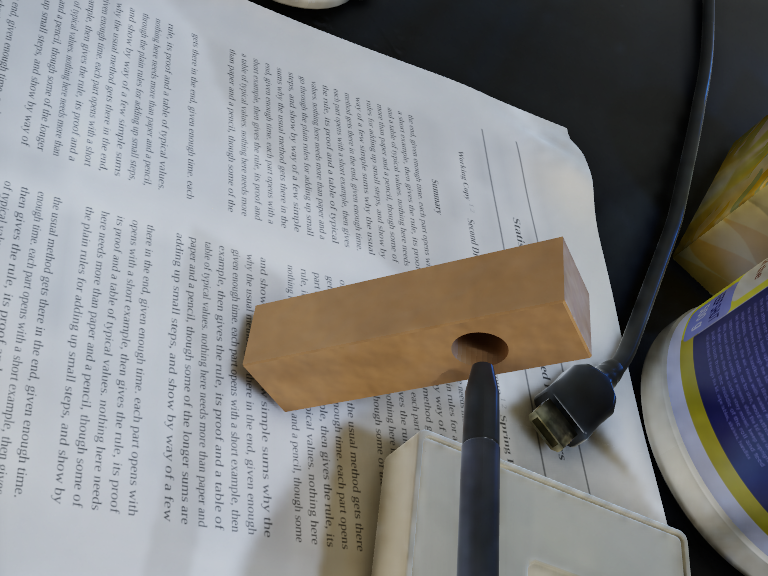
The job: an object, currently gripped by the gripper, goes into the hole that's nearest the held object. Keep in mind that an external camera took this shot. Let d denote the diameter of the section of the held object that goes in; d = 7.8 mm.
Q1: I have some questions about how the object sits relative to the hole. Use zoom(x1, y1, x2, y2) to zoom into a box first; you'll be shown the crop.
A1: zoom(400, 300, 570, 470)
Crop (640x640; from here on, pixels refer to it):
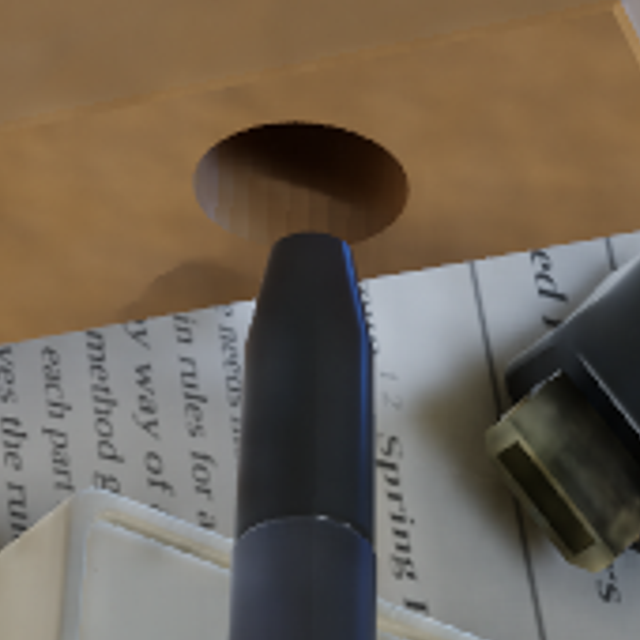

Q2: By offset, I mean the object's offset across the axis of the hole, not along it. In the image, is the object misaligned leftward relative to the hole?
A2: No

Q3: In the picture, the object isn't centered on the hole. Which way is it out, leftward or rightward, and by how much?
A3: Rightward, 0.8 mm

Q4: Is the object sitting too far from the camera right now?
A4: No

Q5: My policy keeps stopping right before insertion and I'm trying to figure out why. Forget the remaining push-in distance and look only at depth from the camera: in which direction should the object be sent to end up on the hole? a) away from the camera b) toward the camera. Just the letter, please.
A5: a
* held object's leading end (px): (311, 242)
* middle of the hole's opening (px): (300, 187)
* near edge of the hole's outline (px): (303, 121)
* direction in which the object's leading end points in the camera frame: [0.08, -0.77, 0.63]
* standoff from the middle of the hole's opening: 0.0055 m
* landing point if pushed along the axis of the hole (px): (314, 169)
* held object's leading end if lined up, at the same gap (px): (297, 260)
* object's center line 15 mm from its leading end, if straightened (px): (303, 453)
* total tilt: 1°
